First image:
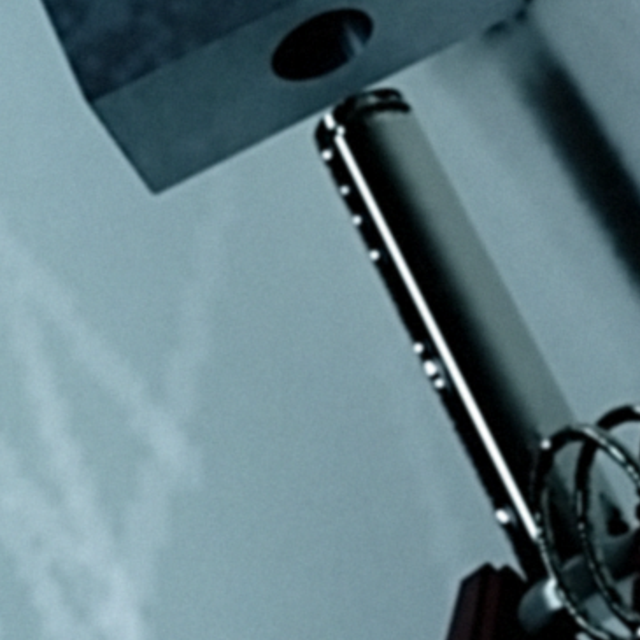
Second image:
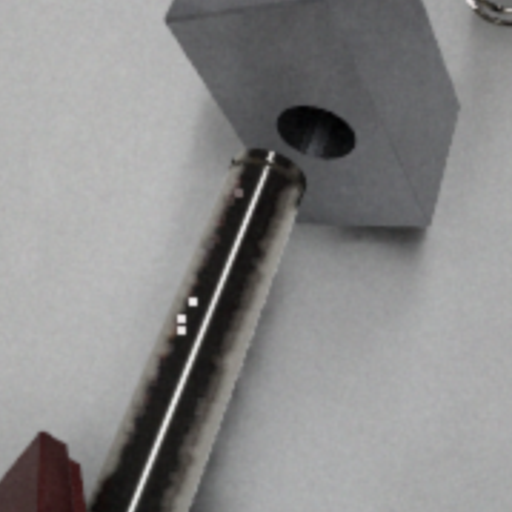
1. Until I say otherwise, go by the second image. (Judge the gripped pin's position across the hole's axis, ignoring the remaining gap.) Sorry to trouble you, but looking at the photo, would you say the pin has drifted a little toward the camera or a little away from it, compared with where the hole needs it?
away

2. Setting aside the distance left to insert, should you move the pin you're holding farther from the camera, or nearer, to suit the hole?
Nearer

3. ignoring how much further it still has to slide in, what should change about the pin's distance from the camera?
make it closer

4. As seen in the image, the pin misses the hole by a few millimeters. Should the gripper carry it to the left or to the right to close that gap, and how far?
To the right, 4.5 mm
